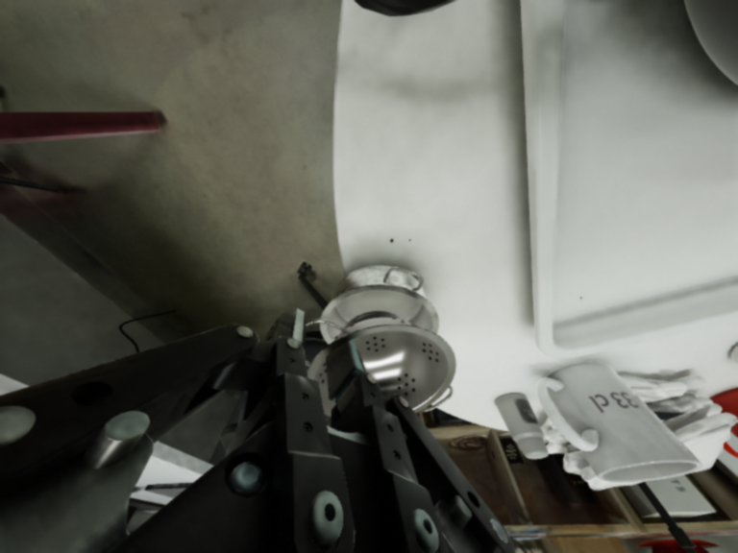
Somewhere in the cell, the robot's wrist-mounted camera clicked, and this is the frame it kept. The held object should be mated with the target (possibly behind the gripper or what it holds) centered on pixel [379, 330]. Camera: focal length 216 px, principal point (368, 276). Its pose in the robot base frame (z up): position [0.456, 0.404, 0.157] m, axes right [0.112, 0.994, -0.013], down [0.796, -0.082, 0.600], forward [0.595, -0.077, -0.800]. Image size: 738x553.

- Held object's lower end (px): (374, 337)
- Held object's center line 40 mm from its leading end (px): (383, 382)
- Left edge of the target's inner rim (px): (326, 331)
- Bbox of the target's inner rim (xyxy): [325, 290, 433, 360]
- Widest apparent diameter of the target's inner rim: 108 px
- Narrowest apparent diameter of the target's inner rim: 69 px
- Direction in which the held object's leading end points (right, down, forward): [-0.12, -0.49, 0.87]
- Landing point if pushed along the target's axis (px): (374, 330)
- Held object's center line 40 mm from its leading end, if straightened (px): (374, 386)
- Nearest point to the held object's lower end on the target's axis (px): (379, 337)

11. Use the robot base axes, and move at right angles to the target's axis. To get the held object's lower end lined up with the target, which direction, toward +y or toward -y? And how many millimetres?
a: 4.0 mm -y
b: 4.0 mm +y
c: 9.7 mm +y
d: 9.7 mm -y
b

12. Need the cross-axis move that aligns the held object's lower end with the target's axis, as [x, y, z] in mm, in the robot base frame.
[0.3, 4.0, 0.0]

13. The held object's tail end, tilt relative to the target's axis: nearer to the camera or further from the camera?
Nearer

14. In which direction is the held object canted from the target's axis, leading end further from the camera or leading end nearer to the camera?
Further

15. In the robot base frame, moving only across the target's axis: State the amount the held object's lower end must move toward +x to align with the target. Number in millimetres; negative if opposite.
0.3

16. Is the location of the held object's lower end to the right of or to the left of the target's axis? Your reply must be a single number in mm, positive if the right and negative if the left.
-4.0

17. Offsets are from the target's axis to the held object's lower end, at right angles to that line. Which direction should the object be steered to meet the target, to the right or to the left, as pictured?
It should be steered to the right.

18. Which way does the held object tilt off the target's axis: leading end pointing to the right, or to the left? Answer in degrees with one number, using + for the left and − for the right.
8

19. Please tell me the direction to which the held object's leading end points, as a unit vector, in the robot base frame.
[0.12, -0.15, -0.98]
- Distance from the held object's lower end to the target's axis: 4.0 mm
